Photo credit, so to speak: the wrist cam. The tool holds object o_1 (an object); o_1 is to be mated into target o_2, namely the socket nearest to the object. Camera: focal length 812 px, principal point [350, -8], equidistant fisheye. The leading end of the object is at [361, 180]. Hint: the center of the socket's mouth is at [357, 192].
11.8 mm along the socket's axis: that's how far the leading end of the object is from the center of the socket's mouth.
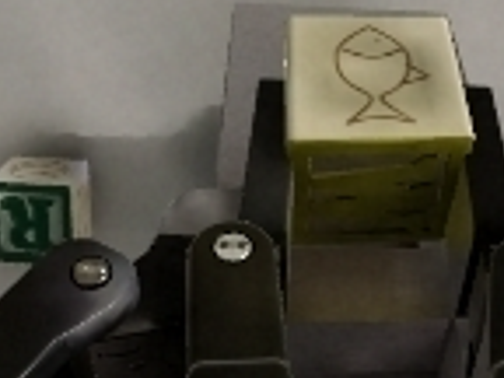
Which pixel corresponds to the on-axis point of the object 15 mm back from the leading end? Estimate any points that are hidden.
[368, 129]
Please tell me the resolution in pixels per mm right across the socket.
4.7
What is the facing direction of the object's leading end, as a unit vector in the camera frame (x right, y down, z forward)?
[-0.08, 0.78, 0.62]
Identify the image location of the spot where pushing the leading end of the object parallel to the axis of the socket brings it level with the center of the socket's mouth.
[355, 222]
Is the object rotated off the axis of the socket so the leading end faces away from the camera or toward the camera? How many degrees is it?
away, 8 degrees
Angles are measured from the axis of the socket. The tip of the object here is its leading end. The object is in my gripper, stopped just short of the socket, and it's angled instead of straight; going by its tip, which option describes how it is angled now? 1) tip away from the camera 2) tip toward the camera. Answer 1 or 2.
1
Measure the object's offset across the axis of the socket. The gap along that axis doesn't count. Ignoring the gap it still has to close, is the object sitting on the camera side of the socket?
Yes
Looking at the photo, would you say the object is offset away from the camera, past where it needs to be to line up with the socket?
No
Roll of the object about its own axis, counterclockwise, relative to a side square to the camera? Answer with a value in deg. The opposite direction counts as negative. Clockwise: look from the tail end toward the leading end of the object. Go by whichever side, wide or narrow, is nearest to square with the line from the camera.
10
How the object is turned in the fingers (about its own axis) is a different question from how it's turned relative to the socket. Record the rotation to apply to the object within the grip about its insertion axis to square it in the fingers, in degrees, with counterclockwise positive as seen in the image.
-4°
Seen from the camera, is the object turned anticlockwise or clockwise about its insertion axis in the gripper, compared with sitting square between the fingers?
Anticlockwise
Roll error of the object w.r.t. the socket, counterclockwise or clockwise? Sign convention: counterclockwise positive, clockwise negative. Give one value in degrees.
1
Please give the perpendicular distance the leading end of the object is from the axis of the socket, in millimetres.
8.8 mm
